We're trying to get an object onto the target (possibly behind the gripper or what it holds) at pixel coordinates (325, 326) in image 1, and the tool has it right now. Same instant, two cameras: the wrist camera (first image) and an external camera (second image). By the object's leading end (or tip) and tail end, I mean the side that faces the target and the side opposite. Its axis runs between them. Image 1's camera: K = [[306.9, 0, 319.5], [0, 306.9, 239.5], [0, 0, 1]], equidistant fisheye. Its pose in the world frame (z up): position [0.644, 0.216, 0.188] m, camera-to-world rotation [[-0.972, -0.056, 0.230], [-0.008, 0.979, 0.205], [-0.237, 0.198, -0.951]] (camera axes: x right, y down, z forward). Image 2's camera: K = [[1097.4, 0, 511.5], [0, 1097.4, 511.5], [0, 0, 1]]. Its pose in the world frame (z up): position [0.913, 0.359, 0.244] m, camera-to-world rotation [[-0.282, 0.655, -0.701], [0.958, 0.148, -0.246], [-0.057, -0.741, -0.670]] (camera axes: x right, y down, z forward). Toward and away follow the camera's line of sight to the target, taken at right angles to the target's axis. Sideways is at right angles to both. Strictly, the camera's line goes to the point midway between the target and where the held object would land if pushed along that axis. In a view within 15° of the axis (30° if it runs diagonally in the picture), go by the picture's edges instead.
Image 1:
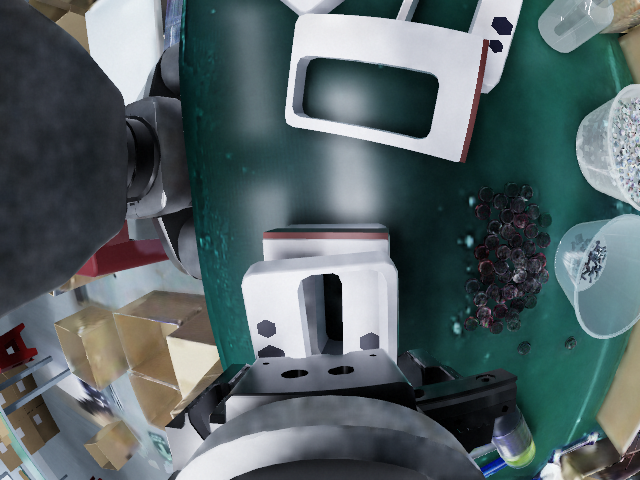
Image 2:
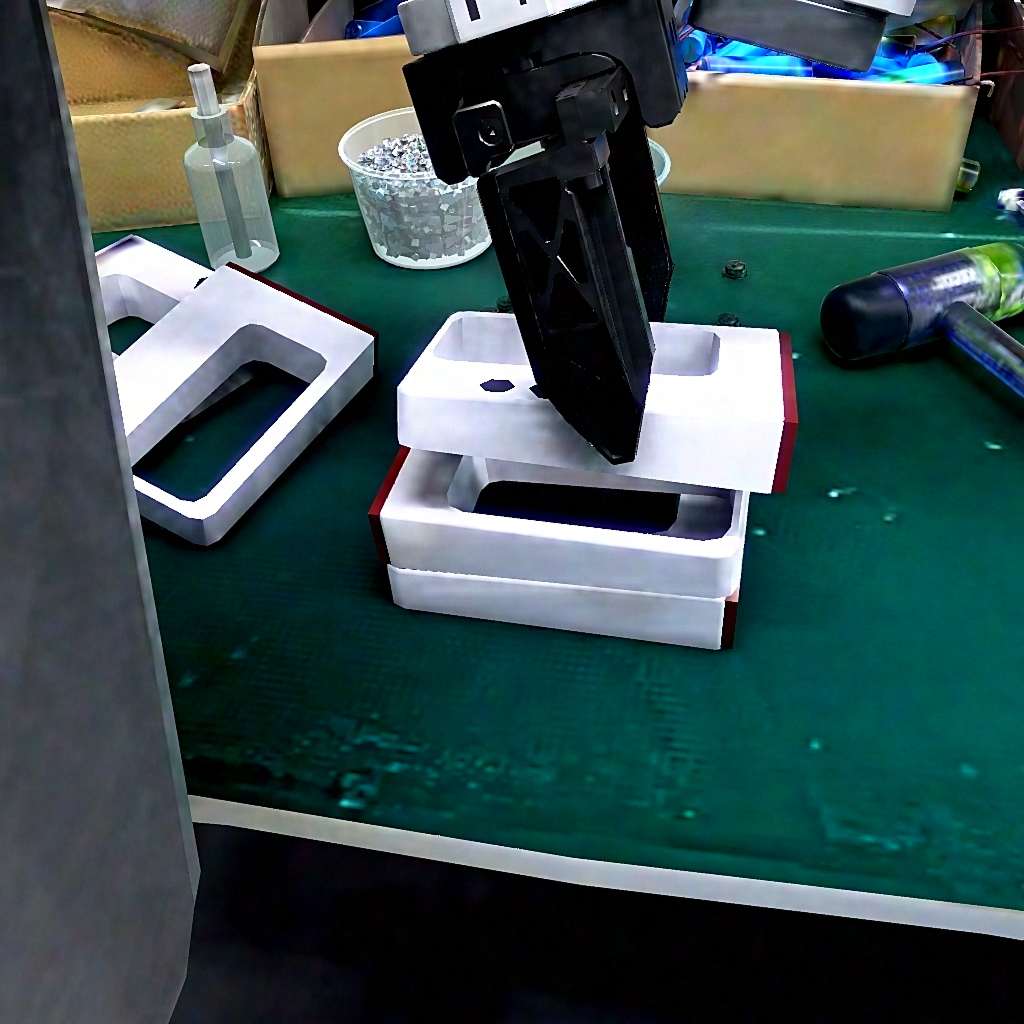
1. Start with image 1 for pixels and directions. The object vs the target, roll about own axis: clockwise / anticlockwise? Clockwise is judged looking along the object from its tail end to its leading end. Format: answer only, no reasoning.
Anticlockwise

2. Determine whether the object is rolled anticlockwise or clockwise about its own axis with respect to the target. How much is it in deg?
3° anticlockwise

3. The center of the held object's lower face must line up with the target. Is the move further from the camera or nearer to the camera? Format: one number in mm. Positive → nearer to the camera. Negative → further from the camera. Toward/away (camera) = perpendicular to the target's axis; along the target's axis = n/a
5.3

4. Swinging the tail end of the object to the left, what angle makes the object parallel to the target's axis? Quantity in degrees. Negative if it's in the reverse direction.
14

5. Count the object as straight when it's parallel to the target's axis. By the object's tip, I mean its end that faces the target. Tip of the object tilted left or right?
Left

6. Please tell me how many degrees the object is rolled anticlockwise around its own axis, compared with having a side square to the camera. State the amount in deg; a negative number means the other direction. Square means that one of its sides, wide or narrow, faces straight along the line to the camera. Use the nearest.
3
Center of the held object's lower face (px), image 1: (327, 349)
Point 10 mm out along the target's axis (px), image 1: (321, 335)
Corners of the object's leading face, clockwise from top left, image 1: (246, 262), (390, 249), (389, 410), (279, 418)
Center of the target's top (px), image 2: (572, 457)
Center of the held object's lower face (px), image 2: (598, 418)
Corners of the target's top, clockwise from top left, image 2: (437, 375), (758, 405), (738, 559), (369, 513)
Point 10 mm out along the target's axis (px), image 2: (571, 430)
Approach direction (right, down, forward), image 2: [0.06, 0.74, 0.67]
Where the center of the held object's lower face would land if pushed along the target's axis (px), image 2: (598, 452)
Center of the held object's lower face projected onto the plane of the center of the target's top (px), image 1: (332, 338)

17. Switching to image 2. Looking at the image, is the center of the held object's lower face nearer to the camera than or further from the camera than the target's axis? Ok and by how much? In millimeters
2.0 mm further

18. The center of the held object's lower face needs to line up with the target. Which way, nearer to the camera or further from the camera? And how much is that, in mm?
2.0 mm nearer
